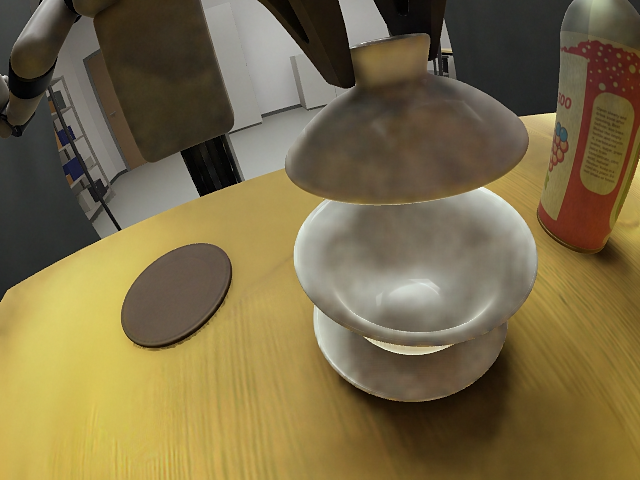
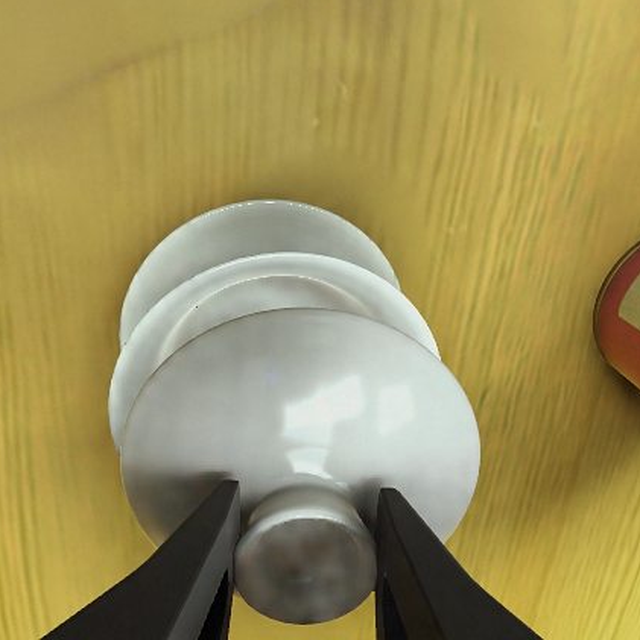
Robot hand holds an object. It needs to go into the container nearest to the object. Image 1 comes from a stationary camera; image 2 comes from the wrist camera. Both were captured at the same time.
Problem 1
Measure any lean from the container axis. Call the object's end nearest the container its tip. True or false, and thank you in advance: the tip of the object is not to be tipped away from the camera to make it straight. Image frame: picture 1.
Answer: True
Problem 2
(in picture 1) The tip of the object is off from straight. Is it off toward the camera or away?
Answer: away
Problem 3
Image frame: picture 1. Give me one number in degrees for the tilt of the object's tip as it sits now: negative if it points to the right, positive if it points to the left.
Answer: -6°
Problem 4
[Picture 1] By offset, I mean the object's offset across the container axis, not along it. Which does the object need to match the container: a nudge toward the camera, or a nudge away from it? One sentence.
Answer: It needs a nudge toward the camera.
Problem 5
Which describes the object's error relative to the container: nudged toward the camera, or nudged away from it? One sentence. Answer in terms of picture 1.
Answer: It's nudged away from the camera.
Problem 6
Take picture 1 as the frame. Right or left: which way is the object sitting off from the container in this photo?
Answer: left
